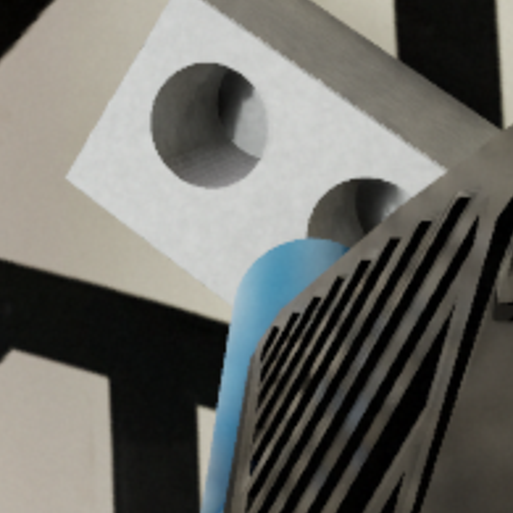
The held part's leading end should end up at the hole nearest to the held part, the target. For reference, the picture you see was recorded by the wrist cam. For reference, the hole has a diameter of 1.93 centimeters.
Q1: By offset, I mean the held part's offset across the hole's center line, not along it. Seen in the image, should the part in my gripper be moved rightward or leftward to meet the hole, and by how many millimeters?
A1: Leftward, 2 mm
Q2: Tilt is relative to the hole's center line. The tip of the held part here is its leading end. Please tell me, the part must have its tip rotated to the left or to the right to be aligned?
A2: To the right.
